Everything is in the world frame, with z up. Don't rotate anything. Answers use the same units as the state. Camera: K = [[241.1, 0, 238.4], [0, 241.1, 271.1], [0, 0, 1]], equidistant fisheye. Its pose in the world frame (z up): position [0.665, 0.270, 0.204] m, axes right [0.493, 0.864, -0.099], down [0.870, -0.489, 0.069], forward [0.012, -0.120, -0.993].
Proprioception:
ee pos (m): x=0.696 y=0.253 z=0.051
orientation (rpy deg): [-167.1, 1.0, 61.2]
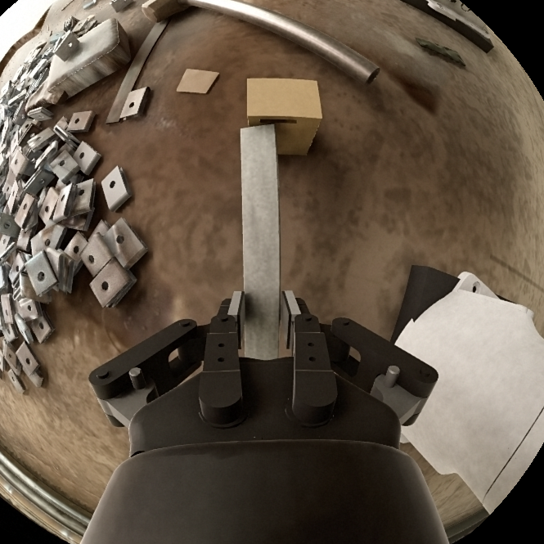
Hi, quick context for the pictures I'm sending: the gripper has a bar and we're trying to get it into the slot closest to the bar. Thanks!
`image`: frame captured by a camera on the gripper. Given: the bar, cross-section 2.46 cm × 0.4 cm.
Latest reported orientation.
[-167.1, 1.0, 61.2]
